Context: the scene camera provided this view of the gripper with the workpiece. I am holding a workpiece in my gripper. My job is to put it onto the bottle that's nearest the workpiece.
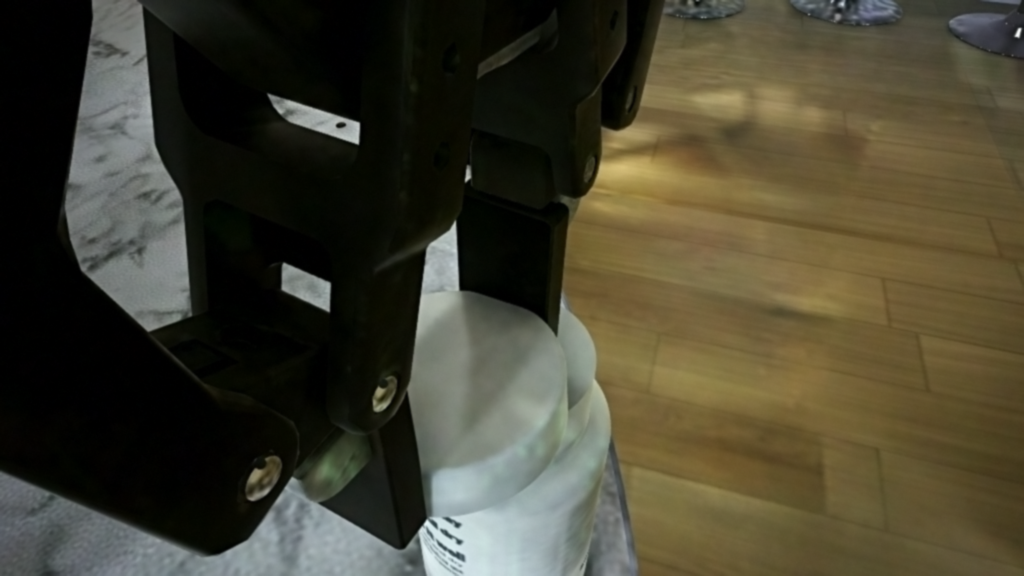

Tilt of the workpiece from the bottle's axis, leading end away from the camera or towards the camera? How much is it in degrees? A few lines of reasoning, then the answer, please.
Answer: If it were straight, the workpiece would be seen about 37° from end-on
It's seen about 40° from end-on
Its top leans 40 - 37 = 3° away from the camera, so its leading end points towards the camera
Answer: 3° towards
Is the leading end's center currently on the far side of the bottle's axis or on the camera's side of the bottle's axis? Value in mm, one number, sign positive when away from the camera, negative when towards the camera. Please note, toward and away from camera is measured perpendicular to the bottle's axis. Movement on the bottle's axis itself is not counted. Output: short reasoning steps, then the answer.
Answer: Leading end at [450, 412], bottle at [506, 353]
Gap along the axis ≈ 2.6 mm
Pushed straight on, it lands at [451, 420]
Its miss has a component of 64.5 px towards the camera
Scale that way ≈ 3.68 px/mm
Offset = 64.5 / 3.68 = 17.5 mm
Answer: -17.5
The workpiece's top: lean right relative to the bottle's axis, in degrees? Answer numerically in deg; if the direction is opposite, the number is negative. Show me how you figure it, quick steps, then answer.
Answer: Leading end at [450, 412]
10 mm back along its center line: [444, 379]
If it were straight, that would be at [448, 380]
The difference has a component of 3.5 px left
At about 5.26 px/mm, that's 3.5 / 5.26 = 0.7 mm
Its top leans asin(0.7 / 10) = 4° that way, so its leading end points right
Answer: -4
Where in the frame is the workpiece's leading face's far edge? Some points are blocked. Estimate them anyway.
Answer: [452, 331]
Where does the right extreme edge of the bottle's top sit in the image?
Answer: [596, 349]
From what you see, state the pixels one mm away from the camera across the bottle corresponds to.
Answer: 3.4
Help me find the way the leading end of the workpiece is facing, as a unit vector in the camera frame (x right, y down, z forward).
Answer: [0.06, 0.76, 0.64]
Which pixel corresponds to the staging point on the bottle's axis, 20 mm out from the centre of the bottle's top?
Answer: [506, 287]
